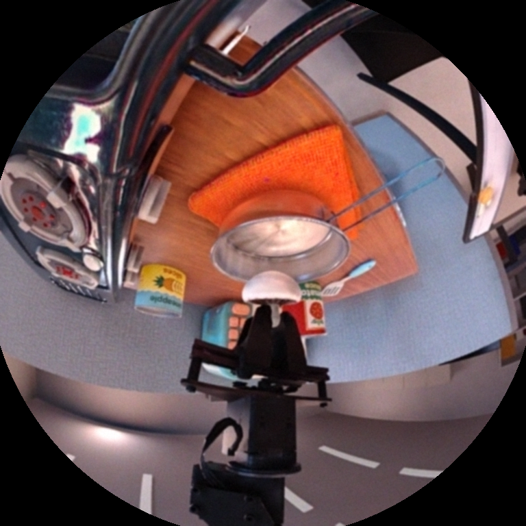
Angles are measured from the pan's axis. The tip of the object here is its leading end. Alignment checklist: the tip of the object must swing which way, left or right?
left

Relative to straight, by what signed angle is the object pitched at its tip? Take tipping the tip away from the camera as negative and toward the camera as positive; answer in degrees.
+7°

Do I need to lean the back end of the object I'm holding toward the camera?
Yes.

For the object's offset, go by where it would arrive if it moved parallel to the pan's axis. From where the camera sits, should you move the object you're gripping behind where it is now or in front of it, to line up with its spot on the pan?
In front

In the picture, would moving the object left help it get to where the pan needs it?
No

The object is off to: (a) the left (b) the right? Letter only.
a

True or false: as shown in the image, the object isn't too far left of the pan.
False
